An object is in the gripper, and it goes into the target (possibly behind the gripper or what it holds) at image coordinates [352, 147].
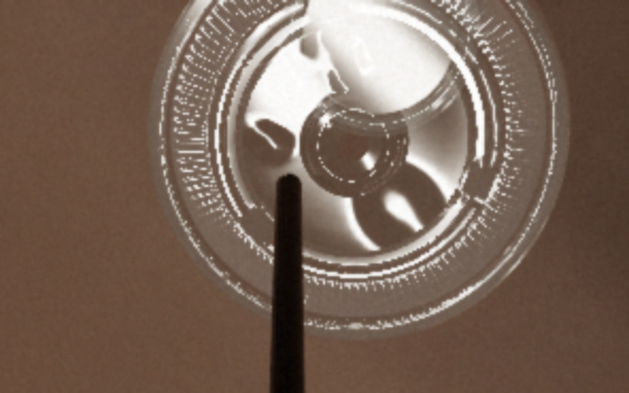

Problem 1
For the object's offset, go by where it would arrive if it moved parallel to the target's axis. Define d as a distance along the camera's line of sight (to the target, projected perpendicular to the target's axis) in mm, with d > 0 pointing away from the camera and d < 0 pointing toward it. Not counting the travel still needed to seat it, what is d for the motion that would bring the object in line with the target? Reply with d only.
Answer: -5

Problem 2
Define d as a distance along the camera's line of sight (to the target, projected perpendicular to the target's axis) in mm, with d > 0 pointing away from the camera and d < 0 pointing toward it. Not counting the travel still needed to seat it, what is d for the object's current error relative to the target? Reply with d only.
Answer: 5

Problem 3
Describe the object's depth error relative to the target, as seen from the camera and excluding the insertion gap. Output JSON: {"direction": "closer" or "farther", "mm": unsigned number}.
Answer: {"direction": "farther", "mm": 5}

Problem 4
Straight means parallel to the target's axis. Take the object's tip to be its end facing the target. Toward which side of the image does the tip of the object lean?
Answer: Left

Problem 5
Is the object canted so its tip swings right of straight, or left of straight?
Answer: Left

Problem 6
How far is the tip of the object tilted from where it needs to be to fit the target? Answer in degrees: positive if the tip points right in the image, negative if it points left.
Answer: -7°

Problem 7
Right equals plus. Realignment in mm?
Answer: 12 mm

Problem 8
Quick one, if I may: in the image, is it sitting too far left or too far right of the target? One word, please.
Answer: left

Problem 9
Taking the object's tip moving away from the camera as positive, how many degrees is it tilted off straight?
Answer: -2°

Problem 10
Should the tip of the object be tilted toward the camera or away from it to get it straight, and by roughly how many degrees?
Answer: Away from the camera, 2°
